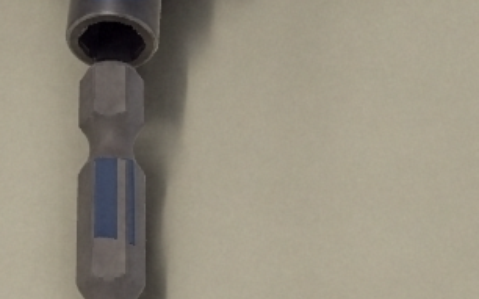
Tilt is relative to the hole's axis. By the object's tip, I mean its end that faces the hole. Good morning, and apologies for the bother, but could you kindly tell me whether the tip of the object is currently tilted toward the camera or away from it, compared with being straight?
Toward
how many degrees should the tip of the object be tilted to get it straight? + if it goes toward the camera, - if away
-5°
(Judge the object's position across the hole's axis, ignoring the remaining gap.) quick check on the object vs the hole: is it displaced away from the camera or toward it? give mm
away from the camera, 1.8 mm
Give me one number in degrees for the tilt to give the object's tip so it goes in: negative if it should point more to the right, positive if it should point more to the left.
-4°
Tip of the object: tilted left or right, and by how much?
Left by 4°
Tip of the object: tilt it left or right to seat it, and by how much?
Right by 4°
